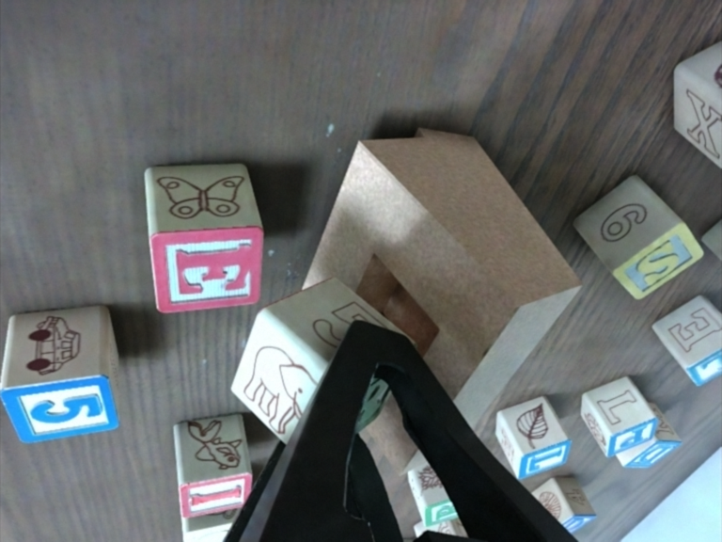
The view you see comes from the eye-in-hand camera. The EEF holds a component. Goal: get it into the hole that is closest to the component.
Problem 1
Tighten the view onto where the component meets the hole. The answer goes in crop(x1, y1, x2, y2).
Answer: crop(190, 150, 510, 470)
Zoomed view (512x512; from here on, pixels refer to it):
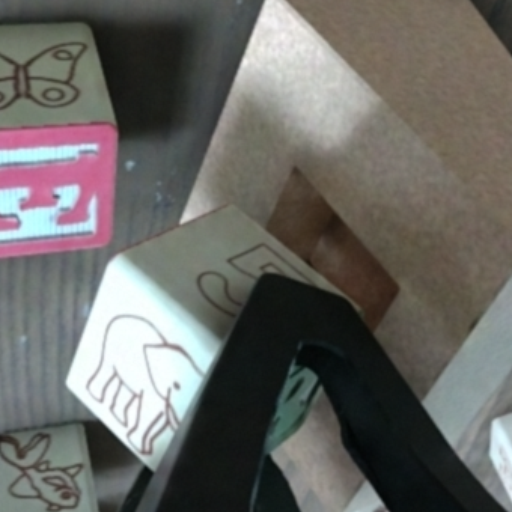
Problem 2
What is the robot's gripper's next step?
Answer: Swing the component's tail end 9° toward the top of the picture and 12° away from the viewer, pivoting on its leading end. Roll it 3° clockwise, as seen from its tail end. Move the component 3.0 mm toward the top of the picture. Then guide it straight in.
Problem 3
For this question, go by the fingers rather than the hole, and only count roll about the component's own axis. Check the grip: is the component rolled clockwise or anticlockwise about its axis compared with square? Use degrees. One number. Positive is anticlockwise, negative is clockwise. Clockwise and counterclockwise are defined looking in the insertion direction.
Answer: +8
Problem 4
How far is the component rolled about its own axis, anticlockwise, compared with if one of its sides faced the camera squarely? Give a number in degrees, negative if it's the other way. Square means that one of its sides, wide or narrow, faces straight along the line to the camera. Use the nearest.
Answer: +25
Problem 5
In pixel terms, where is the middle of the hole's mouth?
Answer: [313, 283]
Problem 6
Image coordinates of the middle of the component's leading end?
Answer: [268, 316]
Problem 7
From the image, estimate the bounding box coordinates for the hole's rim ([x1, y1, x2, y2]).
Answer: [241, 164, 401, 401]
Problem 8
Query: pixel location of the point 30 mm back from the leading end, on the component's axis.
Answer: [150, 387]
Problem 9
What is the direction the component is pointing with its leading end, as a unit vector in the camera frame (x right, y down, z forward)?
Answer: [0.58, -0.26, 0.77]
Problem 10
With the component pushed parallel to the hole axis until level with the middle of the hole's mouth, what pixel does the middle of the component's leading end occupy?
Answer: [317, 300]
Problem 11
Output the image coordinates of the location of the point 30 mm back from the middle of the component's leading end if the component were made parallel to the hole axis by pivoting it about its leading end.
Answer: [118, 364]
